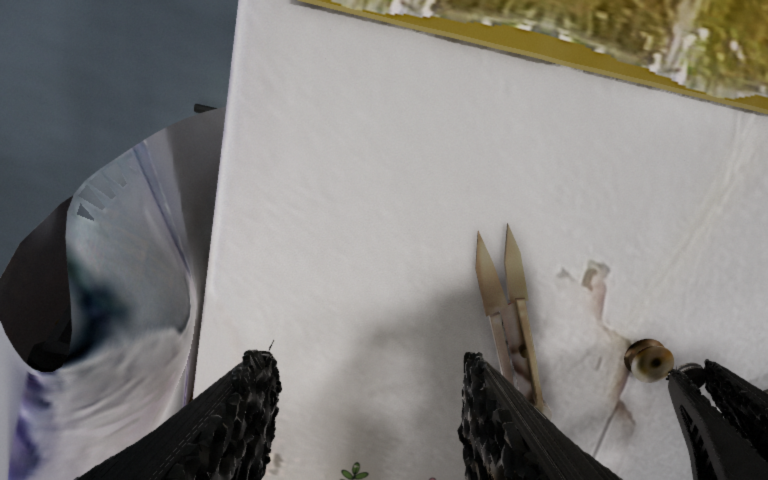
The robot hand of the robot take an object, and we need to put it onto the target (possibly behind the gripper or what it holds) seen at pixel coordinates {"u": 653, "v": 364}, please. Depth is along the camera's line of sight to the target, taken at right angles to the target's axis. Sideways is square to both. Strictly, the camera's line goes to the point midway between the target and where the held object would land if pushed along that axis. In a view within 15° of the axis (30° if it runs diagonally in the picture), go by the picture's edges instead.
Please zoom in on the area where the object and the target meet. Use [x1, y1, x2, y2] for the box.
[630, 310, 740, 420]
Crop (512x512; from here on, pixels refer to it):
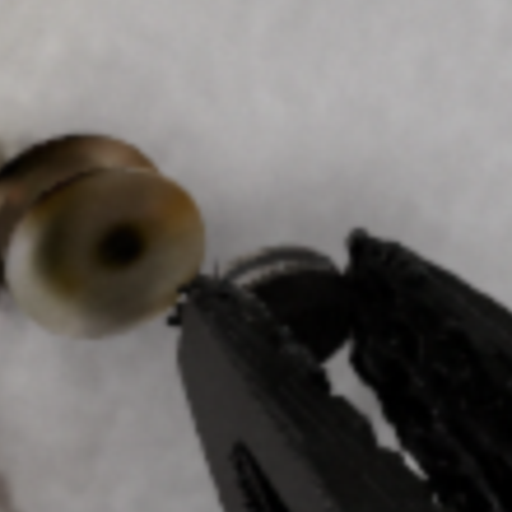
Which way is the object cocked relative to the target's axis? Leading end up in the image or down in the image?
up
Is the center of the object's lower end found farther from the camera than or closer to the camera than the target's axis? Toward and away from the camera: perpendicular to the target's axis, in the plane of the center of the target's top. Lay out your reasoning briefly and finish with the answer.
Leading end at (261, 301), target at (107, 255)
Gap along the axis ≈ 15.5 mm
Pushed straight on, it lands at (177, 225)
Its miss has a component of 20.2 px farther from the camera
Scale that way ≈ 7.1 px/mm
Offset = 20.2 / 7.1 = 2.8 mm
=> farther
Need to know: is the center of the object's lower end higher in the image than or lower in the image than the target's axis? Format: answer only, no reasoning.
higher
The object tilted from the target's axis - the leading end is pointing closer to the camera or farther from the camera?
closer
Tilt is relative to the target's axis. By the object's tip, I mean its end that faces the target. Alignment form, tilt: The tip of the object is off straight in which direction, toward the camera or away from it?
The tip is off straight by 9° toward the camera.
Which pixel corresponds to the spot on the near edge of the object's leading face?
(221, 264)
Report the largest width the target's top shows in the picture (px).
206
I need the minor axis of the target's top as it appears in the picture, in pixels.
162
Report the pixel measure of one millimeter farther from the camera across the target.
7.1
